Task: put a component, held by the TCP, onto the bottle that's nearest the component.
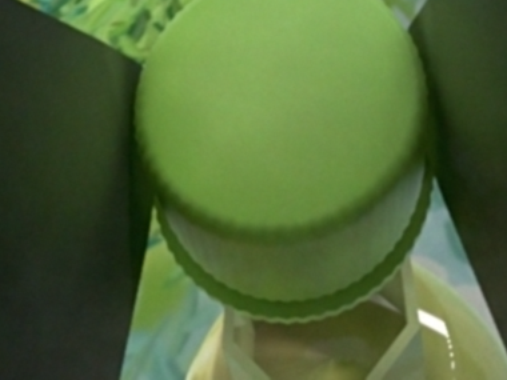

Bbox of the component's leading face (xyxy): [155, 41, 433, 324]
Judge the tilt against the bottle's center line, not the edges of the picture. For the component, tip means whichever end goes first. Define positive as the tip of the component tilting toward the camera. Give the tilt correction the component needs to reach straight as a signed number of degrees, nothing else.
15.5
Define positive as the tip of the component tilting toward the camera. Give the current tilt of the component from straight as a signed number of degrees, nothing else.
-15.5
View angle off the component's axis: 23.2°
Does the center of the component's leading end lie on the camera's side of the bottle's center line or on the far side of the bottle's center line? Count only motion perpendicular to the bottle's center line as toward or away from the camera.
Far side
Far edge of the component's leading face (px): (269, 44)
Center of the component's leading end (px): (293, 164)
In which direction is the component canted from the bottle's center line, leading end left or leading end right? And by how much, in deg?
0.8° left
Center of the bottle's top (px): (319, 295)
